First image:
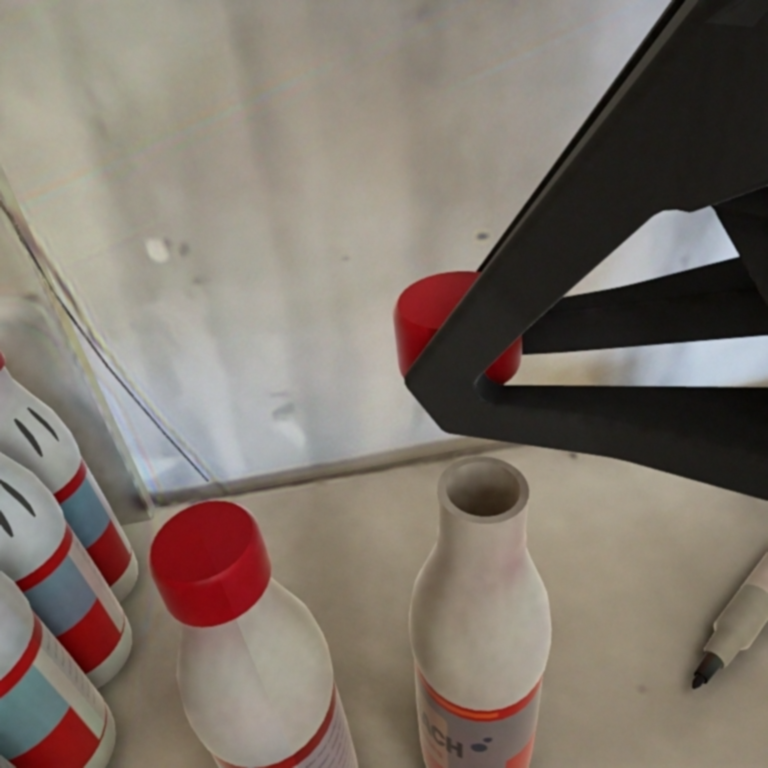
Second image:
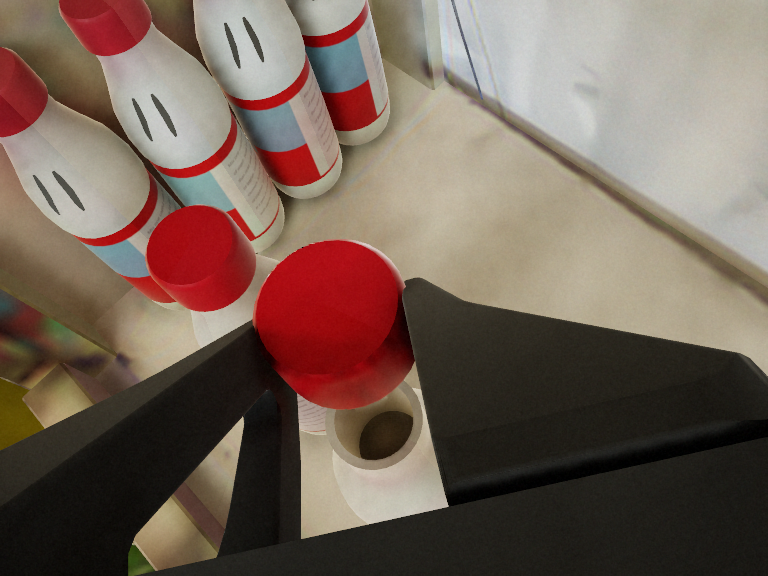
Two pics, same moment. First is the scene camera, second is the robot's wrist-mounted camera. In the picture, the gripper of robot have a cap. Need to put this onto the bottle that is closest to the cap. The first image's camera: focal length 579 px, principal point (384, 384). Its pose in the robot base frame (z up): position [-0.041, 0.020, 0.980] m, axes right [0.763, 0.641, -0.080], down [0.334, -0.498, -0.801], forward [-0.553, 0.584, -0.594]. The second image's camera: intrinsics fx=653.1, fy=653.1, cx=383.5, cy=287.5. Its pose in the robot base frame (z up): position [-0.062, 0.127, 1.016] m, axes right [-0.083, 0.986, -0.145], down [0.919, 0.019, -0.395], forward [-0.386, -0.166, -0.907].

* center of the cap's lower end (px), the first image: (458, 359)
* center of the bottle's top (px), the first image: (482, 488)
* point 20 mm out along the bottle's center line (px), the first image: (484, 422)
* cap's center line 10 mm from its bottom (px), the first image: (456, 317)
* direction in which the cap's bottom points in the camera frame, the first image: [0.13, 0.79, 0.60]
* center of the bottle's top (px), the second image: (373, 419)
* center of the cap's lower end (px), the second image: (348, 337)
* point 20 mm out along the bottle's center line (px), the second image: (356, 396)
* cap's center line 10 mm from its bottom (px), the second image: (333, 315)
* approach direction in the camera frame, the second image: [0.15, 0.39, 0.91]
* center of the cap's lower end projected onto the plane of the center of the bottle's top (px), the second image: (378, 388)
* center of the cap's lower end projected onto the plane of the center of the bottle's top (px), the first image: (459, 474)
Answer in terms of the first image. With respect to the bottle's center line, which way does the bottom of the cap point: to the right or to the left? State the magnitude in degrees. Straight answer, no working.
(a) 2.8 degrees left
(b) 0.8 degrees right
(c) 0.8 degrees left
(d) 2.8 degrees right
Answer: d
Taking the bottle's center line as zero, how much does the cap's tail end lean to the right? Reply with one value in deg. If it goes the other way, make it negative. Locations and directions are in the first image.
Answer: -2.8
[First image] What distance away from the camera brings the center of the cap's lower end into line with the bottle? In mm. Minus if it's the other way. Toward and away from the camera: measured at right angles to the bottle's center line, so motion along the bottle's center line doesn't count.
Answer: -4.0
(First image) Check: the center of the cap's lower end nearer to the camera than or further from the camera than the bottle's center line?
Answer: further
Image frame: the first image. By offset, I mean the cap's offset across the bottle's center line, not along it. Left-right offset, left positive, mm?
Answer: 5.5 mm
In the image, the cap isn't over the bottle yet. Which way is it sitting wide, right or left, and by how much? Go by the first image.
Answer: Left, 5.5 mm
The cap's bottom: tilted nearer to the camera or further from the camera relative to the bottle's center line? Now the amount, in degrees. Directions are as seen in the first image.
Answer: further, 1.2 degrees
